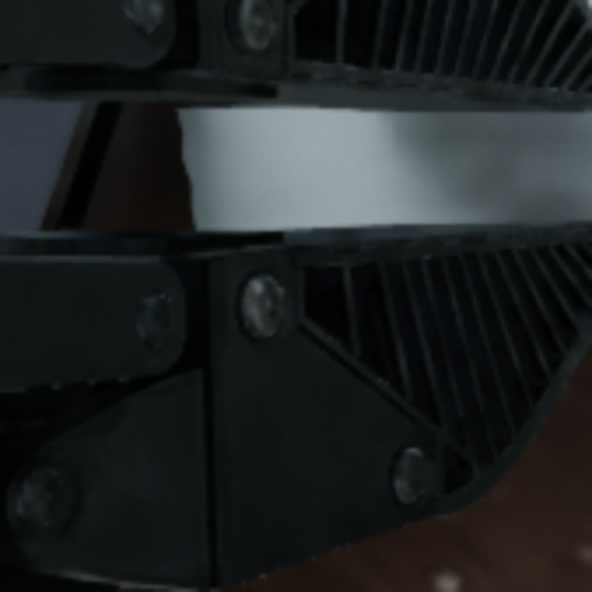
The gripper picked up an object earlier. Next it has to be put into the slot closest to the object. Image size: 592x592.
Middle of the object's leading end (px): [188, 171]
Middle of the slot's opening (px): [91, 160]
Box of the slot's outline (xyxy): [52, 76, 128, 244]
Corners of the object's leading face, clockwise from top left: [174, 108], [181, 106], [201, 233], [195, 235]
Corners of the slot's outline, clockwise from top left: [108, 76], [128, 87], [75, 244], [52, 236]
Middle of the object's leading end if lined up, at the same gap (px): [142, 172]
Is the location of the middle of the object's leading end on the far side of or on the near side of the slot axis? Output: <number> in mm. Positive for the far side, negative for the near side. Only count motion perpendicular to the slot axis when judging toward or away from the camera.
9.2
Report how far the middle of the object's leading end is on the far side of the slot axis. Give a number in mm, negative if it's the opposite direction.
9.2
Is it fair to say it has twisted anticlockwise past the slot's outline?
Yes
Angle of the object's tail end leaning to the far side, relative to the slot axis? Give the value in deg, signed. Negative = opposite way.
-10
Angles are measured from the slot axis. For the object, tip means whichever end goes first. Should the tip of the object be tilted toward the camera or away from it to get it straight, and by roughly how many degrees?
Toward the camera, 10°
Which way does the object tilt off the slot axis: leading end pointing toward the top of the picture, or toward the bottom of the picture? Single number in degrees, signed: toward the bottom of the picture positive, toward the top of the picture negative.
12
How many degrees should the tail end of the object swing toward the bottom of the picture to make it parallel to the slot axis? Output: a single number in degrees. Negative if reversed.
12
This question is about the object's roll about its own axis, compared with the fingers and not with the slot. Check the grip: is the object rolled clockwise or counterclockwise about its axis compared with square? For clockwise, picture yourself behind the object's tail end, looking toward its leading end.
Counterclockwise
